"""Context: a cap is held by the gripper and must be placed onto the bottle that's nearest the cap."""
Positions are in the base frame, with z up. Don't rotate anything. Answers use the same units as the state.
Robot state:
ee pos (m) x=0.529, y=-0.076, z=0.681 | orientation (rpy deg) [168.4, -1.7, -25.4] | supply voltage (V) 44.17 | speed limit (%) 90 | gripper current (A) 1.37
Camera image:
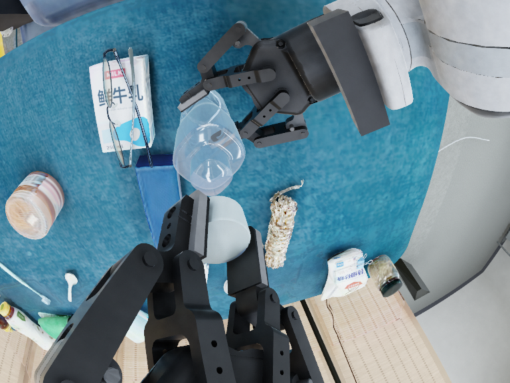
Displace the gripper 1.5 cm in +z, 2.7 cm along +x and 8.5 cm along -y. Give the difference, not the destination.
x=0.027, y=-0.085, z=0.015

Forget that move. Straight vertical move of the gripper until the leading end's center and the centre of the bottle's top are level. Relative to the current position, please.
x=0.000, y=0.000, z=-0.033
